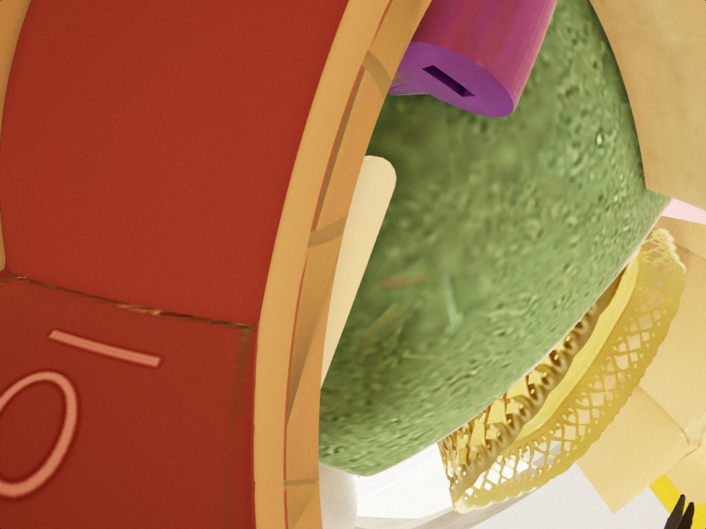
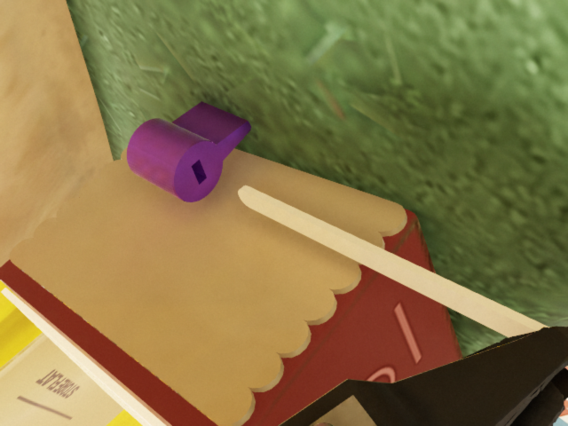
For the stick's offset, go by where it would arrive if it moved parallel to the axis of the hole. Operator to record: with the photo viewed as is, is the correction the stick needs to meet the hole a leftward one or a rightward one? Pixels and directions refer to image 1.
Rightward
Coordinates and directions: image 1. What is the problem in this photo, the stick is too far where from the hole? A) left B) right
A
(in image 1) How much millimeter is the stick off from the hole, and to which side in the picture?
3.6 mm to the left
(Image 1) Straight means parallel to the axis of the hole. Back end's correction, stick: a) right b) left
b
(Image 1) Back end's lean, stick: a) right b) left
a
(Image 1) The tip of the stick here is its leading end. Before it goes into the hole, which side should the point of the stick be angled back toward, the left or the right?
It should be angled back toward the right.
